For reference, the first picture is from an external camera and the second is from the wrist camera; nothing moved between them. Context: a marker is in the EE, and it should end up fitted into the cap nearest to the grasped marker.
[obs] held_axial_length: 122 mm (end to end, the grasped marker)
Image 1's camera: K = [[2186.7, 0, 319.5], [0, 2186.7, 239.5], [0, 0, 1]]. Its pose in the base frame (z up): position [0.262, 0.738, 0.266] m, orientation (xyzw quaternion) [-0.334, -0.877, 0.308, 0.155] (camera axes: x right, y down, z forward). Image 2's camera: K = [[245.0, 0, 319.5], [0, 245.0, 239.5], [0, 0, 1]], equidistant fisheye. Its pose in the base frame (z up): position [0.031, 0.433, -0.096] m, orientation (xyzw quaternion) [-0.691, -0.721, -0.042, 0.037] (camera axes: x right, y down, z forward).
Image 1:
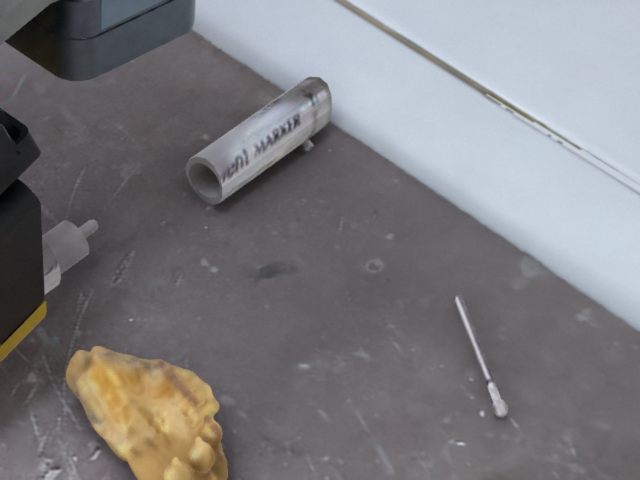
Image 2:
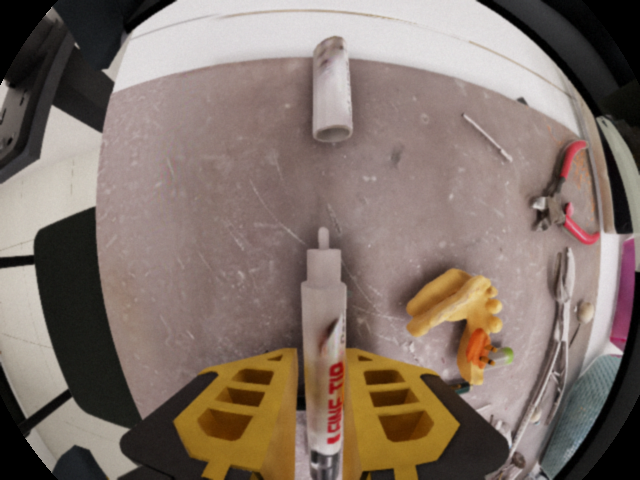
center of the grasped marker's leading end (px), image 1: [96, 222]
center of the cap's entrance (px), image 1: [204, 180]
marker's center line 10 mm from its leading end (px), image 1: [68, 242]
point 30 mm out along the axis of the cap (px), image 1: [122, 237]
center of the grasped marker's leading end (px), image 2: [323, 226]
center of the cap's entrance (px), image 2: [332, 134]
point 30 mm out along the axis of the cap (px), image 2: [333, 212]
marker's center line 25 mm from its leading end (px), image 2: [324, 301]
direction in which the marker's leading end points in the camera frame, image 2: [-0.01, -1.00, -0.03]
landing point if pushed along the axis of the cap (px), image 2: [323, 126]
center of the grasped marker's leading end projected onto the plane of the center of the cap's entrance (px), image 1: [193, 155]
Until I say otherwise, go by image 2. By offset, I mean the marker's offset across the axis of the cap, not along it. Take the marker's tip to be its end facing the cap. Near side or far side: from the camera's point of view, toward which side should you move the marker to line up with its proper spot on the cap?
Far side
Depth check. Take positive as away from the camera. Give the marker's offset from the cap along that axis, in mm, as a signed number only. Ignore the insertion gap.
-7.3
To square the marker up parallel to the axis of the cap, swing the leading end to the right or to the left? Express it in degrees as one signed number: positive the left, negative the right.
-1
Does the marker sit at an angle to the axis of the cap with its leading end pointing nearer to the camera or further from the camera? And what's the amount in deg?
1° nearer
